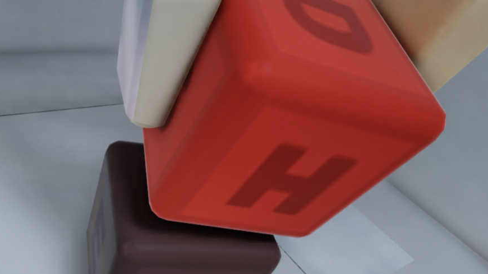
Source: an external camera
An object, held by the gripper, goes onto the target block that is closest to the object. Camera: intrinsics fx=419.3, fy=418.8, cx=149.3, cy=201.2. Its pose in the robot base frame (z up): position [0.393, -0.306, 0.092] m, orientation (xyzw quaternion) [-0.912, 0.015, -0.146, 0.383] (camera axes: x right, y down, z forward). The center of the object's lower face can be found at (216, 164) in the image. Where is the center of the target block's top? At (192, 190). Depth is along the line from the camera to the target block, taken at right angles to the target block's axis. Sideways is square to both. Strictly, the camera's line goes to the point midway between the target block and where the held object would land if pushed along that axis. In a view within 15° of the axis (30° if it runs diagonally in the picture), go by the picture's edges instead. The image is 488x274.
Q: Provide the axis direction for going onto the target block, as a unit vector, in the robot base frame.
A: [0.00, 0.00, -1.00]

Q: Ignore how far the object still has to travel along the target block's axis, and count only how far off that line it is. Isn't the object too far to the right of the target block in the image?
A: Yes

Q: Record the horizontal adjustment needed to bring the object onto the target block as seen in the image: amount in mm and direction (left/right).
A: 2.2 mm left

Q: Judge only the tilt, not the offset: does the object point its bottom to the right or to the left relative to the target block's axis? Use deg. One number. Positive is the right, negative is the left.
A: -9.4

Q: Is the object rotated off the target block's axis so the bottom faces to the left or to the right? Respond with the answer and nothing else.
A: left

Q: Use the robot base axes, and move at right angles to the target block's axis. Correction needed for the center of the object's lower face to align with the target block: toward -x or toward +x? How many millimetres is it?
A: -x, 3.5 mm

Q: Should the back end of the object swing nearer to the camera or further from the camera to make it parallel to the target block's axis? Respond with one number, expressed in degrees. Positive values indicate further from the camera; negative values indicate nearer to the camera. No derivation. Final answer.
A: 7.4

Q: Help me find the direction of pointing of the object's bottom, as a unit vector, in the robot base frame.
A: [-0.08, 0.19, -0.98]

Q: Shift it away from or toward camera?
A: Toward

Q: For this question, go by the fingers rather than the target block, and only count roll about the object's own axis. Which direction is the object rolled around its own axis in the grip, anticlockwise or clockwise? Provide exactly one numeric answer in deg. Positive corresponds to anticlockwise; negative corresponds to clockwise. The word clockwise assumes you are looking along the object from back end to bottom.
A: -1.2

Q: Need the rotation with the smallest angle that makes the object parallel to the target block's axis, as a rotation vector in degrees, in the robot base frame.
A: [-11, -5, 0]
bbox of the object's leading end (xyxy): [136, 92, 302, 242]
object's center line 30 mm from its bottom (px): (309, 43)
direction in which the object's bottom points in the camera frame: [-0.35, 0.55, 0.76]
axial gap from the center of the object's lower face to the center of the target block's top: 6.3 mm
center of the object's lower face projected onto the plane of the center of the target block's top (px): (205, 186)
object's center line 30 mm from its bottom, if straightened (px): (284, 21)
